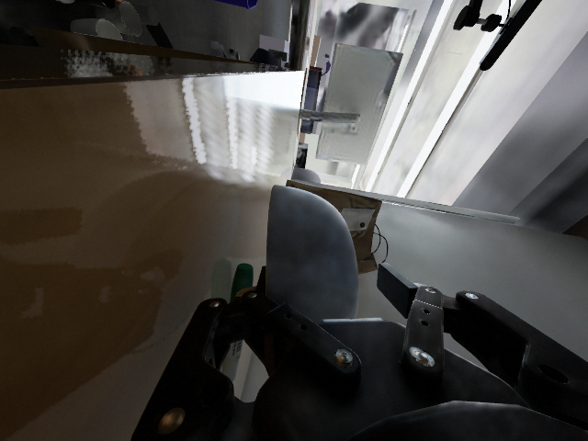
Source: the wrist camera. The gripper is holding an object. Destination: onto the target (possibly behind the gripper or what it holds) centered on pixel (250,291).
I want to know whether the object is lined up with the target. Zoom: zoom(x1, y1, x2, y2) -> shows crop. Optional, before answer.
zoom(130, 130, 440, 440)
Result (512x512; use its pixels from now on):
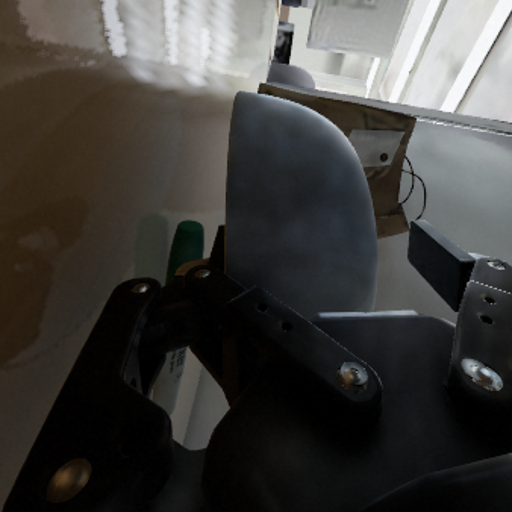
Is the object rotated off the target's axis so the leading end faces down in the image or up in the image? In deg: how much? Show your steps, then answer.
Leading end at x=240, y=233
50 mm back along its center line: x=320, y=231
If it were straight, that would be at x=319, y=247
The difference has a component of 15.3 px up in the image
At about 1.64 px/mm, that's 15.3 / 1.64 = 9.3 mm
Its rear end leans asin(9.3 / 50) = 11° that way, so its leading end points down in the image
Answer: Down, 11°
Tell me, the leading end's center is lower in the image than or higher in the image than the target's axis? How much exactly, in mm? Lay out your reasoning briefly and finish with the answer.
Leading end at x=240, y=233, target at x=200, y=267
Gap along the axis ≈ 20.4 mm
Pushed straight on, it lands at x=209, y=227
Its miss has a component of 41.3 px up in the image
Scale that way ≈ 1.71 px/mm
Offset = 41.3 / 1.71 = 24.2 mm
Answer: Higher, 24.2 mm
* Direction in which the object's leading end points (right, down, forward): [-1.00, 0.01, -0.03]
